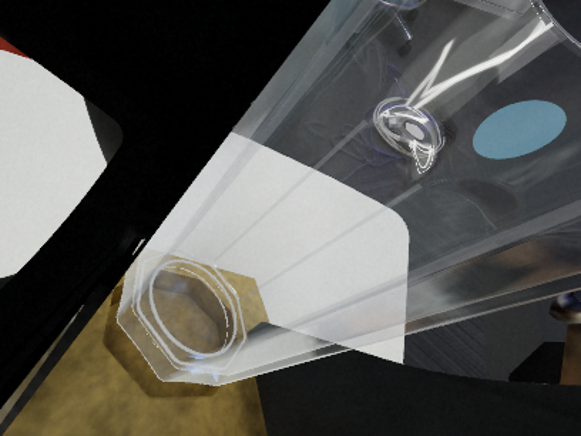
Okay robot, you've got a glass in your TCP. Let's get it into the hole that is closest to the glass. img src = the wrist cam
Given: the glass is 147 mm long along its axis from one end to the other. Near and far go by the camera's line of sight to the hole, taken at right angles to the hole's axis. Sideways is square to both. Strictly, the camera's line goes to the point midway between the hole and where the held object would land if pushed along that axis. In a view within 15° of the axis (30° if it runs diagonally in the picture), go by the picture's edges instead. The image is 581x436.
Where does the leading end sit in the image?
(188,310)
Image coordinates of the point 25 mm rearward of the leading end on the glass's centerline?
(222,285)
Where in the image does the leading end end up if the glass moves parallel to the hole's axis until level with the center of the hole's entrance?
(178,323)
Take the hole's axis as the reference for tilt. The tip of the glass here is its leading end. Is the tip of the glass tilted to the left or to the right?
The tip is tilted to the left.
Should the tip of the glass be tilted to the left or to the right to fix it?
The tip should be tilted to the right.
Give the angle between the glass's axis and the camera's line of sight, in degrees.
45
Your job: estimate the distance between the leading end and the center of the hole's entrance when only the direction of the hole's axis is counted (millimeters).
12.1
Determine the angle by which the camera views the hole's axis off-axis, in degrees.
37
